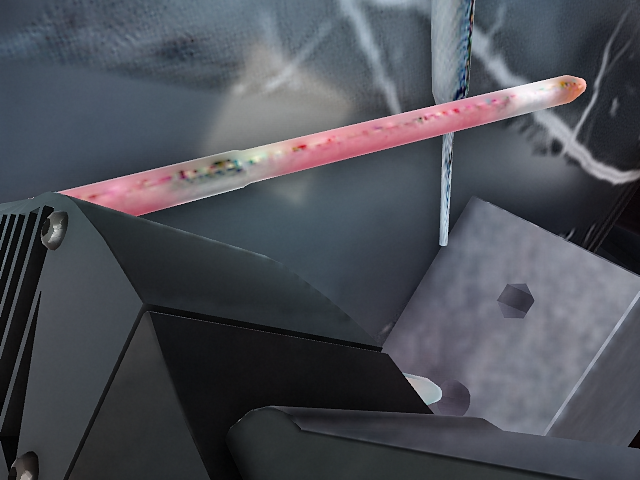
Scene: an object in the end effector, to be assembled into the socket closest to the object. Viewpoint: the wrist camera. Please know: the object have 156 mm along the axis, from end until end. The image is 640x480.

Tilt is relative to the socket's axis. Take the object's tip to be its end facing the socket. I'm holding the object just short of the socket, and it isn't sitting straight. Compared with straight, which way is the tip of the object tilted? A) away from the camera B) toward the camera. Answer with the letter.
B
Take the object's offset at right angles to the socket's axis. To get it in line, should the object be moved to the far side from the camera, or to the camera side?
To the camera side, 2.4 mm.
